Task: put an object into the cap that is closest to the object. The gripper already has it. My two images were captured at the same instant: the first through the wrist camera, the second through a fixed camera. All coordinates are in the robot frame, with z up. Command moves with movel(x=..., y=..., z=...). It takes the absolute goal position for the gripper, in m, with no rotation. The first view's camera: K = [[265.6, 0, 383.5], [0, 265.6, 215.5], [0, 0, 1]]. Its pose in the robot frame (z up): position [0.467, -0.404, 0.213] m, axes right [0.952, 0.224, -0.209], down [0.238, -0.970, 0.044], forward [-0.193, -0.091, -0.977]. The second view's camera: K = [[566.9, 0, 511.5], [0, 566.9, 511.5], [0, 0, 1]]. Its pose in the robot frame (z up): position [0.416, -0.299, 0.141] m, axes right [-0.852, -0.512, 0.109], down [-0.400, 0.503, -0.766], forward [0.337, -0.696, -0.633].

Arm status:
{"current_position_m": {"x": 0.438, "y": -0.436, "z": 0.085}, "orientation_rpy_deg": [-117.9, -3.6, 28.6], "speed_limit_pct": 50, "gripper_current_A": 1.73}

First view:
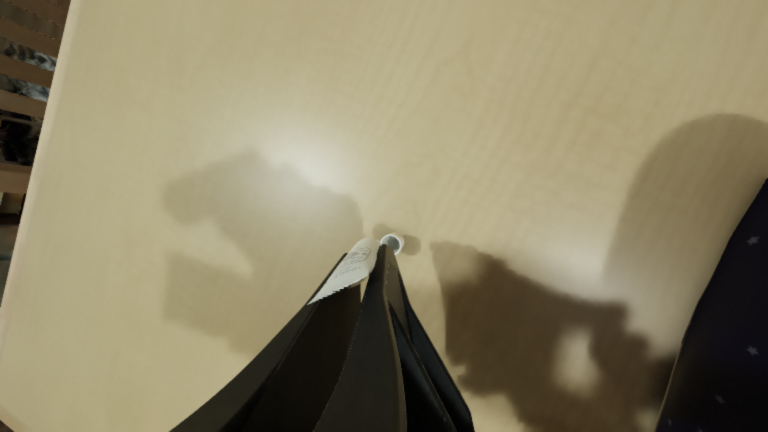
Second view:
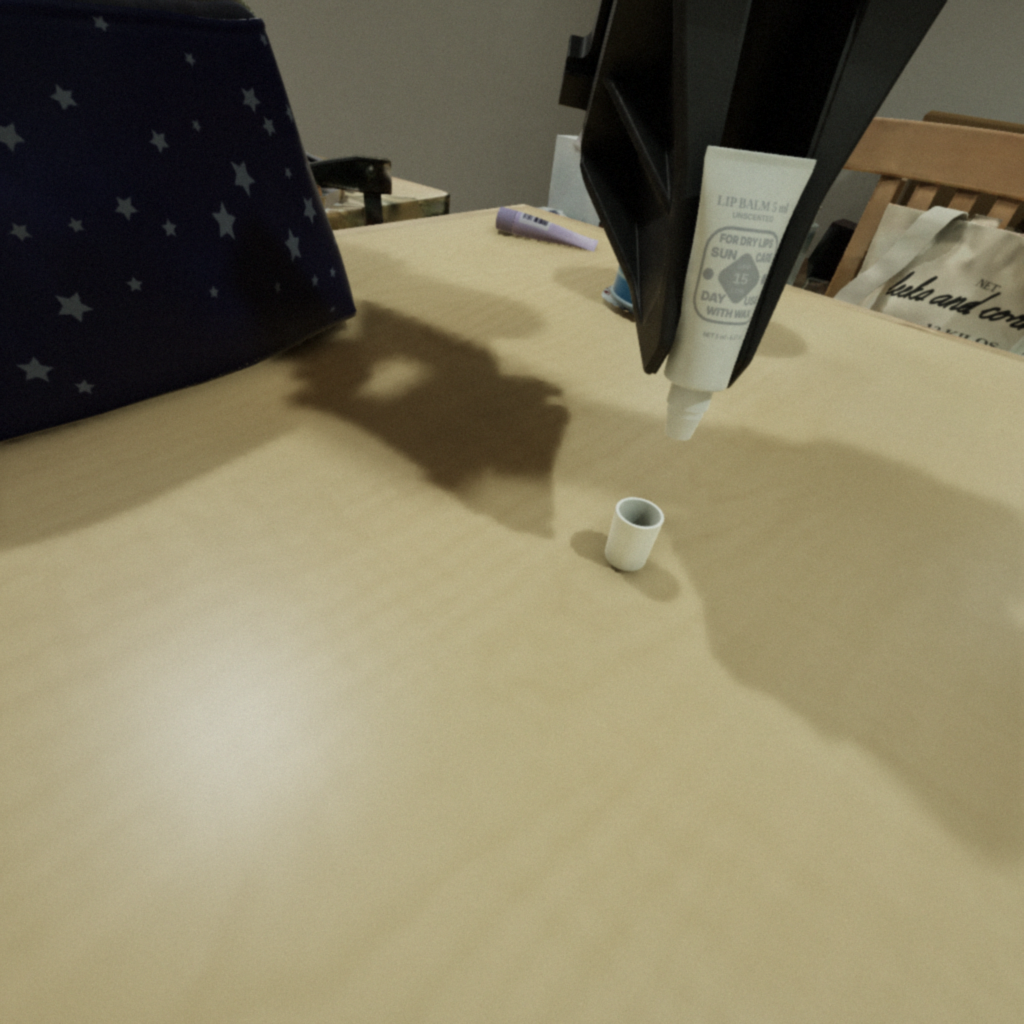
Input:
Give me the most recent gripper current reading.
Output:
1.73 A
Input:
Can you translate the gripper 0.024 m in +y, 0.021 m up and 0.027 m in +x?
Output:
movel(x=0.465, y=-0.412, z=0.106)
